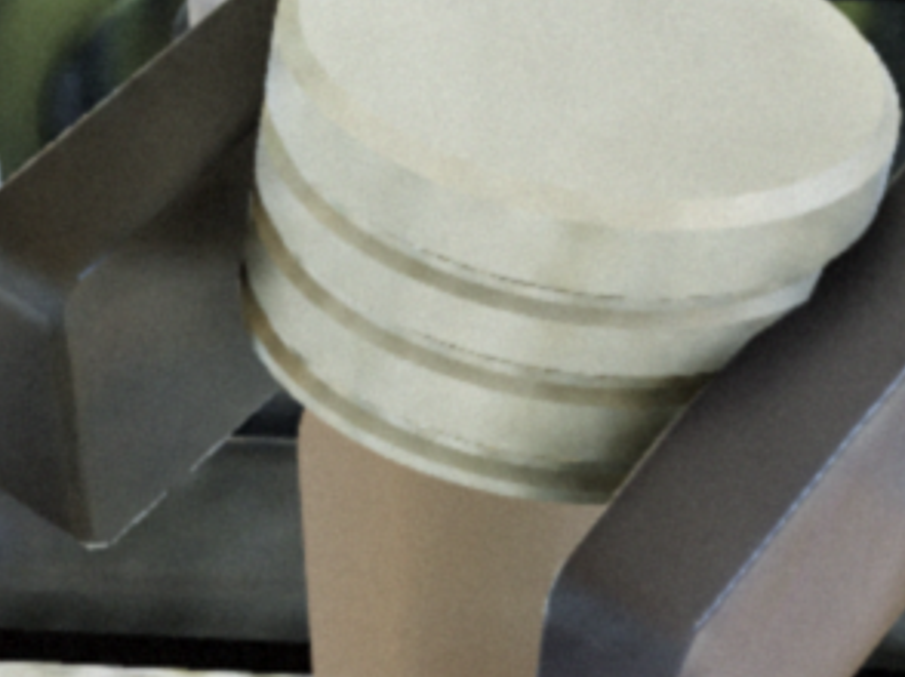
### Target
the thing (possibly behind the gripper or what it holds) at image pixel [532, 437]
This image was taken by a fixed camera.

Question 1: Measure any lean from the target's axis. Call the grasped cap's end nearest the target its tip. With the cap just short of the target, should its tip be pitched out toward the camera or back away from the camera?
Back away from the camera

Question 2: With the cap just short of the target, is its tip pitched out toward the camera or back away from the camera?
Out toward the camera

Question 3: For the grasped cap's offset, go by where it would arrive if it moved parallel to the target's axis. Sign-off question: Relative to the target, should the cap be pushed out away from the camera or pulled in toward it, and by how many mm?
In toward the camera, 0.7 mm

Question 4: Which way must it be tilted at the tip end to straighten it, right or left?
right
